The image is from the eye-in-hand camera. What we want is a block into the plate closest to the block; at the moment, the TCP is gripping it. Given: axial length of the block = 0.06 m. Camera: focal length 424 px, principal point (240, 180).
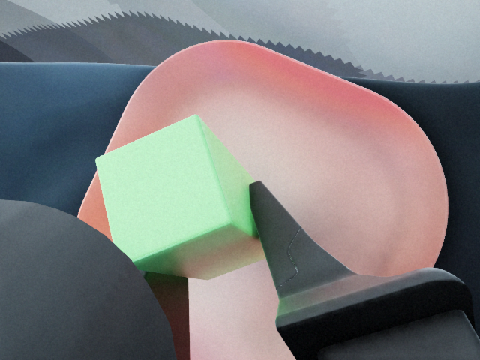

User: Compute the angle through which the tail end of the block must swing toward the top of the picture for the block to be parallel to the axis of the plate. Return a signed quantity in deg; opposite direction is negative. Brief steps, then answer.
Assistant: Leading end at (231, 229)
50 mm back along its center line: (175, 197)
If it were straight, that would be at (166, 239)
The difference has a component of 40.2 px toward the top of the picture
At about 3.97 px/mm, that's 40.2 / 3.97 = 10.1 mm
Its tail end leans asin(10.1 / 50) = 12° that way, so its leading end points toward the bottom of the picture
Answer: -12

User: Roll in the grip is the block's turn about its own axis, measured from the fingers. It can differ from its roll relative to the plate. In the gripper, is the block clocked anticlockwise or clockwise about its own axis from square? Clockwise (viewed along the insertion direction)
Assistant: anticlockwise

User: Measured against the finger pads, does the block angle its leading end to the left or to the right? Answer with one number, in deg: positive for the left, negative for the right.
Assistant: 1

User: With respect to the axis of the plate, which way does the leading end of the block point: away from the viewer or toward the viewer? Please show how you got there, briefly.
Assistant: Leading end at (231, 229)
50 mm back along its center line: (175, 197)
If it were straight, that would be at (166, 239)
The difference has a component of 12.2 px toward the viewer
At about 3.59 px/mm, that's 12.2 / 3.59 = 3.4 mm
Its tail end leans asin(3.4 / 50) = 4° that way, so its leading end points away from the viewer
Answer: away
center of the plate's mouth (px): (234, 228)
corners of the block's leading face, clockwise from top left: (185, 208), (255, 179), (281, 253), (206, 281)
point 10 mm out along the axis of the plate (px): (225, 229)
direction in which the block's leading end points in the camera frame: [0.27, 0.27, 0.93]
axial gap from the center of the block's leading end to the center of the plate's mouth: 7.5 mm
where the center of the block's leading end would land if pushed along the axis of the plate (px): (237, 228)
